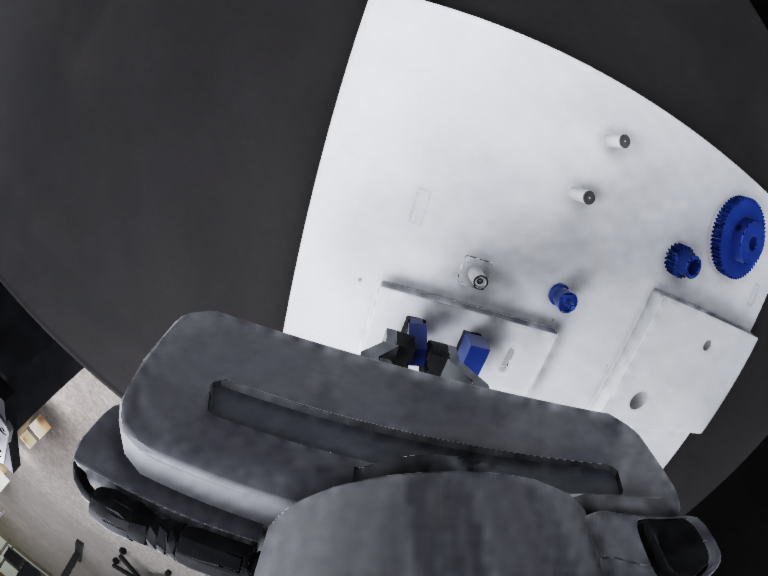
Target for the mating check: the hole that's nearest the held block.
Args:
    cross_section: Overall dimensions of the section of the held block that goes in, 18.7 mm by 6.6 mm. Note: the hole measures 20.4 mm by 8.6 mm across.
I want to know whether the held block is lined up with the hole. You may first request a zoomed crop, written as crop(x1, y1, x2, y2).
crop(360, 270, 460, 370)
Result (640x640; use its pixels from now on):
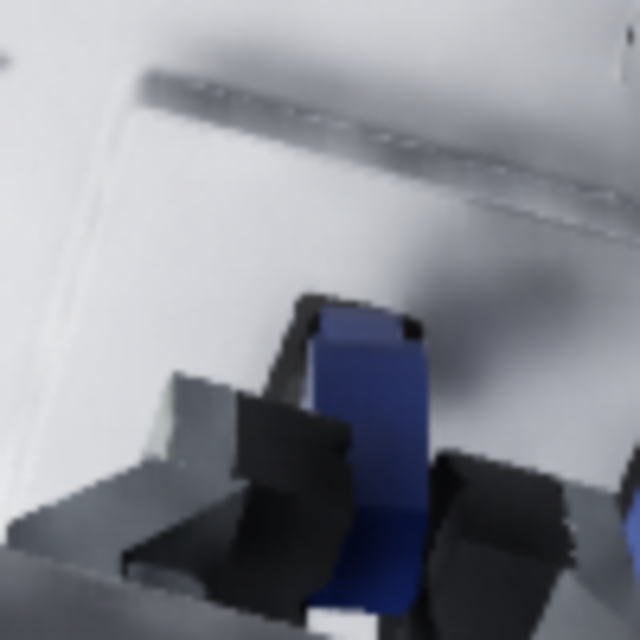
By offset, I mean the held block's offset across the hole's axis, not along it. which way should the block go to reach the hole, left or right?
left
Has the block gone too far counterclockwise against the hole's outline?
Yes
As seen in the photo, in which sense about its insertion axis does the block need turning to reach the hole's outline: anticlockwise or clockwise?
clockwise
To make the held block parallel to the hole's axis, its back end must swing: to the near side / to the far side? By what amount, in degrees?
0°
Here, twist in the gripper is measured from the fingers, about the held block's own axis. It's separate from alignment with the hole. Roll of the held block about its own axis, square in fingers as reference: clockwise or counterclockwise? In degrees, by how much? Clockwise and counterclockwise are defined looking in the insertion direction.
13° counterclockwise
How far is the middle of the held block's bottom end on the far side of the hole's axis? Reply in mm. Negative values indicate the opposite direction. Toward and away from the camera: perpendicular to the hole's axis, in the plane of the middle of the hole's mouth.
-4.7
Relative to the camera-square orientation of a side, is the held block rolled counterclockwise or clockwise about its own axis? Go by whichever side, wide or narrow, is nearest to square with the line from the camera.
clockwise
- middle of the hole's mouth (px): [324, 417]
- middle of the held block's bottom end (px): [351, 403]
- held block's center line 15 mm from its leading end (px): [358, 486]
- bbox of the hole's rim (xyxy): [247, 310, 403, 520]
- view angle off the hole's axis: 28°
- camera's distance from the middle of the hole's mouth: 22.4 cm
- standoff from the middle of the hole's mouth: 6.7 mm
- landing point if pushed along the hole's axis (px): [347, 369]
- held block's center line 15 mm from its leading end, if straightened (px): [361, 487]
